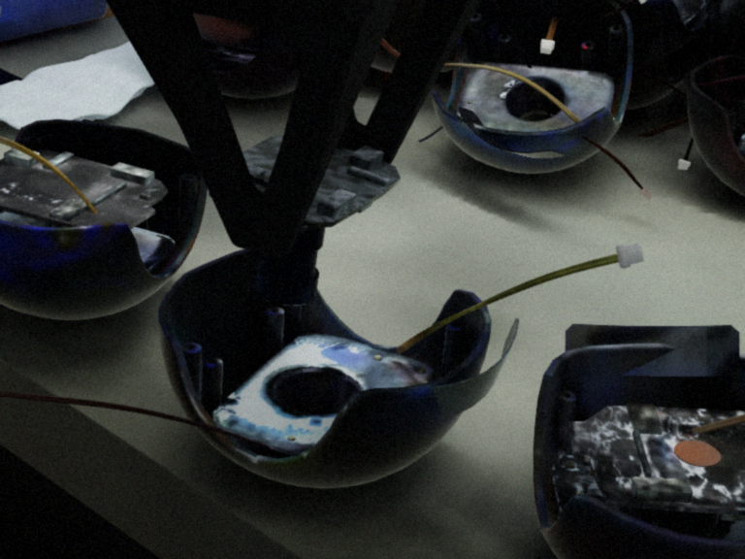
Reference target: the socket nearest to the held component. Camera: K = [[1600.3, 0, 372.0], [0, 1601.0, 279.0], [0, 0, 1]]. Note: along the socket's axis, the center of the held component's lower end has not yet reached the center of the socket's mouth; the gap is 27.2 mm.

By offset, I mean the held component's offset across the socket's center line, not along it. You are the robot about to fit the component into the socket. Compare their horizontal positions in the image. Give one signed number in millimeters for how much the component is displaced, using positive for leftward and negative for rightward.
+10.6 mm
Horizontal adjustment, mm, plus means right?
10.6 mm
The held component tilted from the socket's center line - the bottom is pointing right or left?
Left
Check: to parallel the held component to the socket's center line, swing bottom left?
No
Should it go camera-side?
Yes.
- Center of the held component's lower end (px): (285, 291)
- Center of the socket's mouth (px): (318, 390)
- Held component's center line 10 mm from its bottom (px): (290, 257)
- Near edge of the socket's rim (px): (317, 414)
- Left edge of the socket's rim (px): (273, 387)
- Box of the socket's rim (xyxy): [274, 367, 363, 413]
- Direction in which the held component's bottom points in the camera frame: [-0.15, 0.88, 0.45]
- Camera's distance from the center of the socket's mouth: 42.8 cm
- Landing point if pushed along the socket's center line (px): (279, 381)
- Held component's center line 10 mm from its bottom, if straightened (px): (287, 257)
